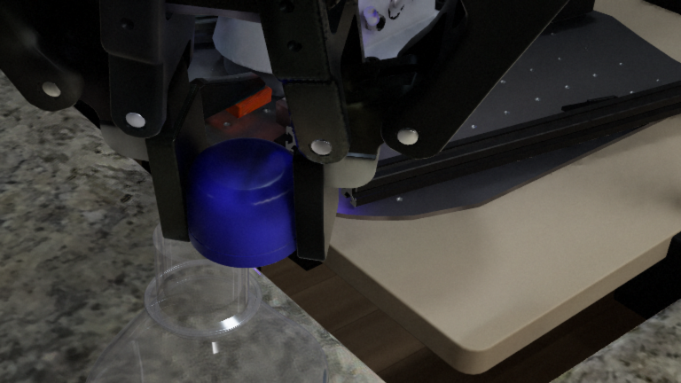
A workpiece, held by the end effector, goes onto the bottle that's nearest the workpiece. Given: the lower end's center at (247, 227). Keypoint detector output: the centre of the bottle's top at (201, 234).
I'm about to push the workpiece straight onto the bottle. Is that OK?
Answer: No. Tilt the workpiece's top 2° right and 6° away from the camera, pivoting on its lower end. Shift the workpiece 12 mm left and 4 mm away from the camera. Then push it straight on.
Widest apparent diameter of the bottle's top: 97 px
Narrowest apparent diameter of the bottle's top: 56 px
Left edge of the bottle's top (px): (152, 235)
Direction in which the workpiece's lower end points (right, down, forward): [-0.03, 0.77, 0.64]
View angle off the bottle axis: 54°
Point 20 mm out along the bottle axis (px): (199, 170)
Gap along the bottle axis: 5 mm
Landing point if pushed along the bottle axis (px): (247, 242)
